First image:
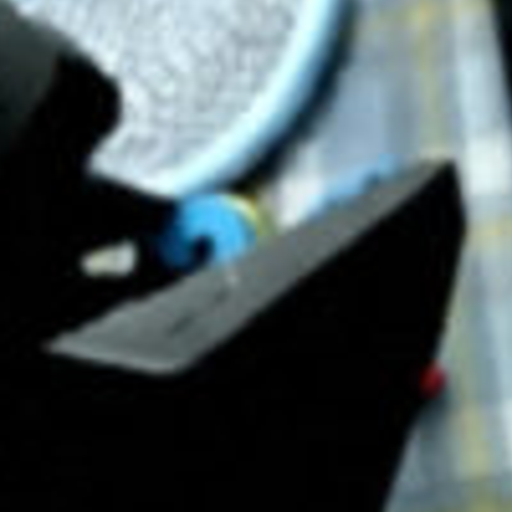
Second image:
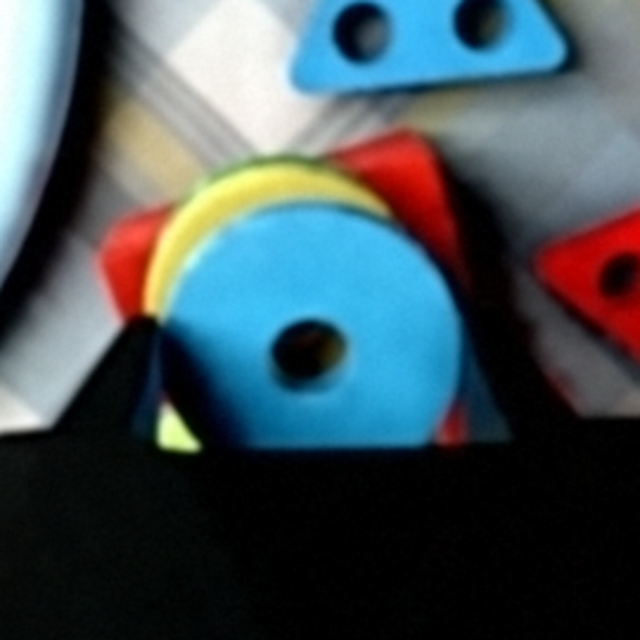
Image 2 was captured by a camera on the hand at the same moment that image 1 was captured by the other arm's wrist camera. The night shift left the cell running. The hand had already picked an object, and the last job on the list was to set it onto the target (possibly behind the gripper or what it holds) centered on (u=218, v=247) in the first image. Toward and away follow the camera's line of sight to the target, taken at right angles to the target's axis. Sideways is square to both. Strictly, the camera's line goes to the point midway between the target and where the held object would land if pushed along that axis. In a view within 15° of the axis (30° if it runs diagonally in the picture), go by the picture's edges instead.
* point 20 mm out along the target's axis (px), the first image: [193, 234]
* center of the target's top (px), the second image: [288, 313]

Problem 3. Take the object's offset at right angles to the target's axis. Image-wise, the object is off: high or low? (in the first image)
Low

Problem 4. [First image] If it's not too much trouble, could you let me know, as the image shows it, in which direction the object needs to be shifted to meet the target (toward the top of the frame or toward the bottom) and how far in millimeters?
Toward the top of the frame, 3.2 mm
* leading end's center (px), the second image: [309, 340]

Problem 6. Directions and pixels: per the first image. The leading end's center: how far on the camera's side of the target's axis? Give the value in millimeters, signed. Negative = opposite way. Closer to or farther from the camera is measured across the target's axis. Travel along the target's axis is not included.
2.4

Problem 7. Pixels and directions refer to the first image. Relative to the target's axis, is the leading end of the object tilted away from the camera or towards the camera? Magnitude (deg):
1° towards
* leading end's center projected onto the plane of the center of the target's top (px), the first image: [219, 257]
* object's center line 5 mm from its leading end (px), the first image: [206, 250]
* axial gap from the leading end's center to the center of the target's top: 5.5 mm
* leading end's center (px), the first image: [212, 253]
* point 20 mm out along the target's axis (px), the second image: [291, 356]
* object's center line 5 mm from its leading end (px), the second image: [310, 351]
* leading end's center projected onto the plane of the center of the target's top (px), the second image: [308, 328]

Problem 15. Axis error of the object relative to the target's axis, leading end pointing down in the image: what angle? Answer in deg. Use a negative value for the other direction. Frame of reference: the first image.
-1

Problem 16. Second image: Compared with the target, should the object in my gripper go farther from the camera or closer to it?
It should go closer to the camera.

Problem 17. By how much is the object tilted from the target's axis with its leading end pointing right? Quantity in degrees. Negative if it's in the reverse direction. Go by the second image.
1

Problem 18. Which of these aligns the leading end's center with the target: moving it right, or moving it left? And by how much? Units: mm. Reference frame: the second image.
2.8 mm left

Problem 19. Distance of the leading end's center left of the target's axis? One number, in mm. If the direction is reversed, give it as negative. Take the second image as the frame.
-2.8
